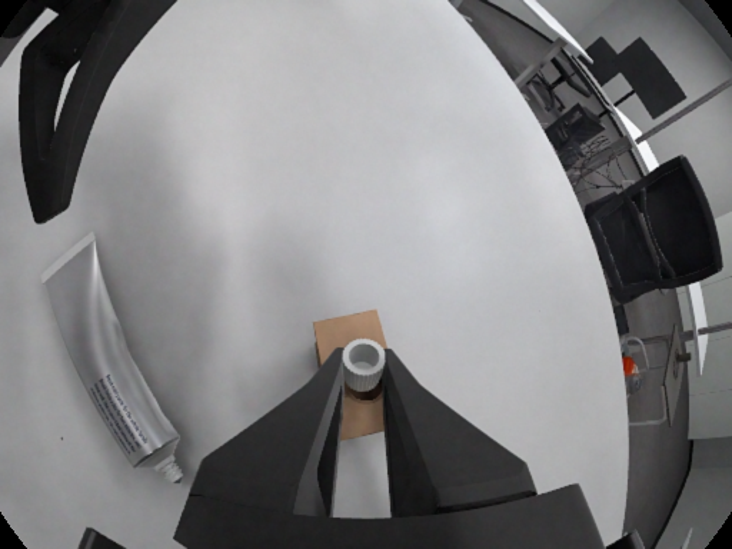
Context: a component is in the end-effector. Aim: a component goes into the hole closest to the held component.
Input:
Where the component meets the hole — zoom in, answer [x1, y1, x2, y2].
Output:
[310, 310, 460, 460]
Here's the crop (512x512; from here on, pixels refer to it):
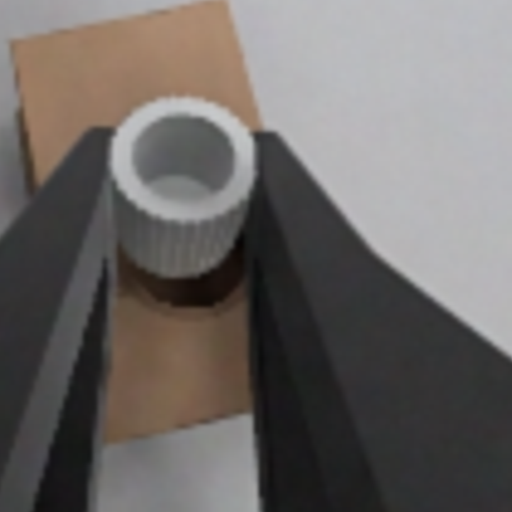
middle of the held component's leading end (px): x=175, y=227
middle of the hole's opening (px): x=190, y=245
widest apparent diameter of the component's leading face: 122 px
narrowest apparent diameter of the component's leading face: 105 px
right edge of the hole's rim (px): x=255, y=245
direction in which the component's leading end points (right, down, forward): [-0.07, 0.73, 0.68]
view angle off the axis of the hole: 9°

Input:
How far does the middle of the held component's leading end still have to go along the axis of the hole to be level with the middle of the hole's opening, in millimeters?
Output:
Can't tell exactly when looking along the axis: roughly 2 to 16 mm. A side view would settle it.
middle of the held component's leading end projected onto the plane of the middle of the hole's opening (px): x=173, y=240
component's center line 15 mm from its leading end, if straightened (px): x=178, y=203

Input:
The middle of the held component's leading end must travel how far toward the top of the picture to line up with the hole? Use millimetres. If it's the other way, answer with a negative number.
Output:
-1

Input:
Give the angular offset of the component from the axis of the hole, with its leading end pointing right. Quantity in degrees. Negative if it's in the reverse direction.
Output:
-2

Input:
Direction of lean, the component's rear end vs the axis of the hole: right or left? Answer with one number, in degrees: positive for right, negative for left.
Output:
2

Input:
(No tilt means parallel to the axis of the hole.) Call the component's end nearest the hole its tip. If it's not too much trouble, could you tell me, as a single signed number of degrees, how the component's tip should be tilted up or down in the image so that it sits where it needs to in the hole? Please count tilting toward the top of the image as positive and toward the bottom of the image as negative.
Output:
+18°

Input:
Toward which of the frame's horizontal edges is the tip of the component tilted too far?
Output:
Toward the bottom edge
